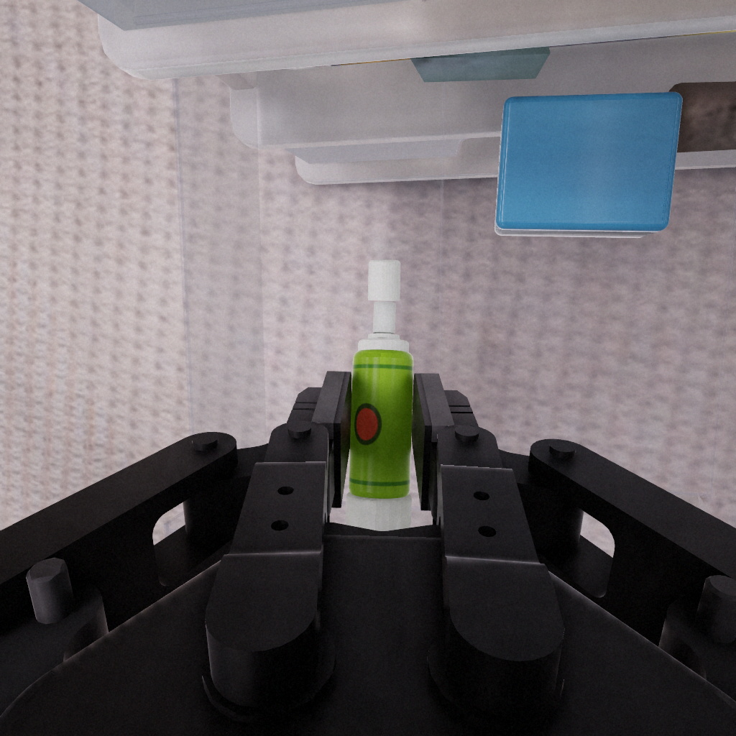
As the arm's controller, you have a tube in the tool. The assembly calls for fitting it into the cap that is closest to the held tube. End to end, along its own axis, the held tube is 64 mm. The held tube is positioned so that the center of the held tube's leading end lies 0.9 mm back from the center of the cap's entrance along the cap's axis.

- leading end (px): (384, 303)
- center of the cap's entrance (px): (383, 300)
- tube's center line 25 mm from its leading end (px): (382, 388)
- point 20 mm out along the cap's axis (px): (382, 368)
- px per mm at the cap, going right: 3.5
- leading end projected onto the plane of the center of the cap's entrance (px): (385, 300)
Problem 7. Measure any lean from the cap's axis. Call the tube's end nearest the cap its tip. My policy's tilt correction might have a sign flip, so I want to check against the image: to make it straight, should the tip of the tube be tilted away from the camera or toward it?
The tip should be tilted toward the camera.
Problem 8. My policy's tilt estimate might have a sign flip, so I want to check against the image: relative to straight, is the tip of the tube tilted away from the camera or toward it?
The tip is tilted away from the camera.
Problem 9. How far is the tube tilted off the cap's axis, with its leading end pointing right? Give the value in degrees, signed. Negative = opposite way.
+1
